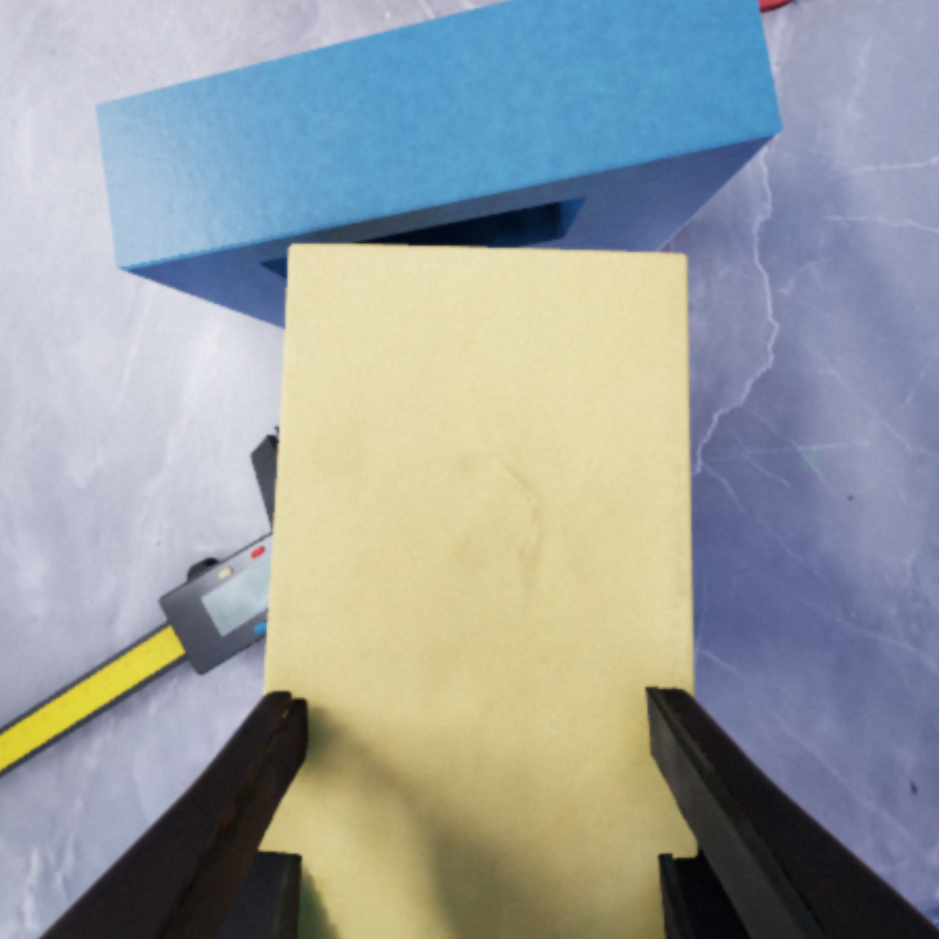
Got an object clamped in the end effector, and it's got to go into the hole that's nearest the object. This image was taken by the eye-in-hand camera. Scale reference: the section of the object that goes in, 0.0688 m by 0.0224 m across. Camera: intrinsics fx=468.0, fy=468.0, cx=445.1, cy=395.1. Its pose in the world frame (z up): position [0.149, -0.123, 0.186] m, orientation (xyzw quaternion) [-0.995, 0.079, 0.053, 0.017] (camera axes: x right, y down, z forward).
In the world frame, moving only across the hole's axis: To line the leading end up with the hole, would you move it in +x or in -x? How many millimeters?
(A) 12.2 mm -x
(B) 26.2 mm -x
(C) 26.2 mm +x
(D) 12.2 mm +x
A

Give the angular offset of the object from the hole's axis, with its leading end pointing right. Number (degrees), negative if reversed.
10.7

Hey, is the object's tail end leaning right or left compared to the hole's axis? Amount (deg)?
left, 10.7°

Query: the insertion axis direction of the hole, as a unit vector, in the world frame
[0.00, 1.00, 0.00]

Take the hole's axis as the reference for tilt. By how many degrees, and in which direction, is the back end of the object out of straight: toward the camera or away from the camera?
3.4°, toward the camera

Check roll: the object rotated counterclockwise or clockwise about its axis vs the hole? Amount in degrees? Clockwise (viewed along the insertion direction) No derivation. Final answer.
clockwise, 4.9°

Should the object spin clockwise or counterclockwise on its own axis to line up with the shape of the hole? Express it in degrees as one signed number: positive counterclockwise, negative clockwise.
4.9

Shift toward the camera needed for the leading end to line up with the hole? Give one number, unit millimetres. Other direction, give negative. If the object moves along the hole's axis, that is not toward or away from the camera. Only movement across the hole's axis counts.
-15.5

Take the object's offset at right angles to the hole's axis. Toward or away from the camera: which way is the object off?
Toward the camera

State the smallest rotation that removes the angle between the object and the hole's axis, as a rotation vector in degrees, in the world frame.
[4, 0, 11]

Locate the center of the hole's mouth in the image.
[424, 248]

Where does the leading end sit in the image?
[482, 266]

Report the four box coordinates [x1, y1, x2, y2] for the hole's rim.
[257, 195, 585, 289]

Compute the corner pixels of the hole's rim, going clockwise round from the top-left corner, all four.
[257, 262], [585, 195], [568, 237], [302, 289]

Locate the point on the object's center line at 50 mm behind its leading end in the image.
[475, 529]

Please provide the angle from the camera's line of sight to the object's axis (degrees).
69.3°

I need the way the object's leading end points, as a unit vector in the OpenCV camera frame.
[0.03, -1.00, 0.09]

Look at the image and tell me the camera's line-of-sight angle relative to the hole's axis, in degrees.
70.0°

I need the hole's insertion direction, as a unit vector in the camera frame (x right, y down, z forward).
[-0.16, -0.99, 0.04]

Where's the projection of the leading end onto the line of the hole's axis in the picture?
[431, 295]

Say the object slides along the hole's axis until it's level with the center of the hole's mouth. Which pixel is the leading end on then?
[473, 210]

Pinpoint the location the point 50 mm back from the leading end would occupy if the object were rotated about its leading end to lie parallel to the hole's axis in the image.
[524, 523]

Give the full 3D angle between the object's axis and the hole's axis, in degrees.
11.2°
